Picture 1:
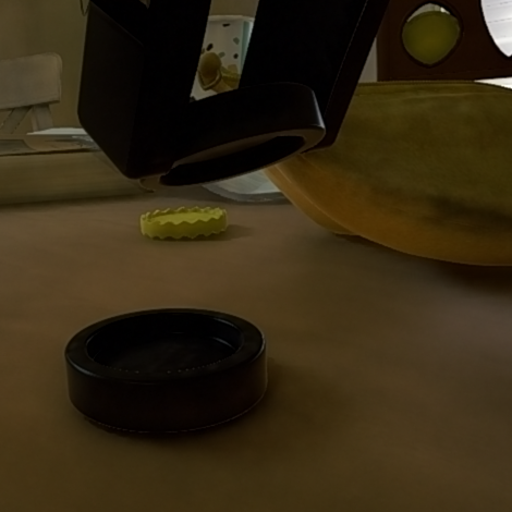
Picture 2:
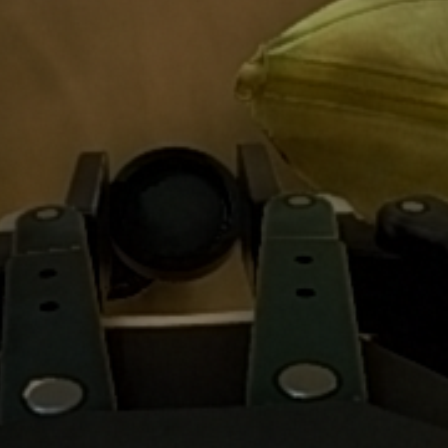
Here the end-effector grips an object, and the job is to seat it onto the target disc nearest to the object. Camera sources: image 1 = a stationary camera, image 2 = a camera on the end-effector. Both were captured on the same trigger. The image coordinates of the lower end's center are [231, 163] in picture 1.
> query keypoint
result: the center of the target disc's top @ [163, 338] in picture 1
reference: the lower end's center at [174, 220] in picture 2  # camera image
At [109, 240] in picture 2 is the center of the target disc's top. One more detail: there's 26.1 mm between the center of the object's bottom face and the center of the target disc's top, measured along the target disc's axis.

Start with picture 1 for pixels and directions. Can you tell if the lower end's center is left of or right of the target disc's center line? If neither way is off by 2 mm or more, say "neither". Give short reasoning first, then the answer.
Lower end at [231, 163], target disc at [163, 338]
Gap along the axis ≈ 26.1 mm
Pushed straight on, it lands at [238, 313]
Its miss has a component of 76.4 px right
Scale that way ≈ 6.07 px/mm
Offset = 76.4 / 6.07 = 12.6 mm
So: Right
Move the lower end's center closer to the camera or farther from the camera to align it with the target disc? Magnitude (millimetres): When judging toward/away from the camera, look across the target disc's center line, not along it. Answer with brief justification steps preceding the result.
Lower end at [231, 163], target disc at [163, 338]
Gap along the axis ≈ 26.1 mm
Pushed straight on, it lands at [238, 313]
Its miss has a component of 22.4 px farther from the camera
Scale that way ≈ 2.08 px/mm
Offset = 22.4 / 2.08 = 10.8 mm
So: 10.8 mm closer
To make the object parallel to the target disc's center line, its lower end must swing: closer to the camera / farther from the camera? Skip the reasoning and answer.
Farther
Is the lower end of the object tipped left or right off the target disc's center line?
Right
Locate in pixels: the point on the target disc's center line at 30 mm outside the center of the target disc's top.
[150, 148]
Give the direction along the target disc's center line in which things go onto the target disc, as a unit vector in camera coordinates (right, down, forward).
[0.08, 0.99, 0.15]
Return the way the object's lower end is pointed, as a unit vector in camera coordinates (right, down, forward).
[0.24, 0.96, -0.15]
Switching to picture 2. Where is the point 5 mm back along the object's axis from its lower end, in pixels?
[175, 210]
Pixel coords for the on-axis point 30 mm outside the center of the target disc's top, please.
[102, 229]
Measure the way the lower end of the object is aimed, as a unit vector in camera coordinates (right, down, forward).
[-0.02, 0.49, 0.87]
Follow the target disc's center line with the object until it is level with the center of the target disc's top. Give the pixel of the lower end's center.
[172, 231]
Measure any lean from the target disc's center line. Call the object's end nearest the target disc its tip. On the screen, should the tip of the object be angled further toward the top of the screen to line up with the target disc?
Yes
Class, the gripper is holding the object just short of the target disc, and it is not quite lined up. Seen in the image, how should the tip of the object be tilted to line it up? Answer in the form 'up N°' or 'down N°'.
up 20°
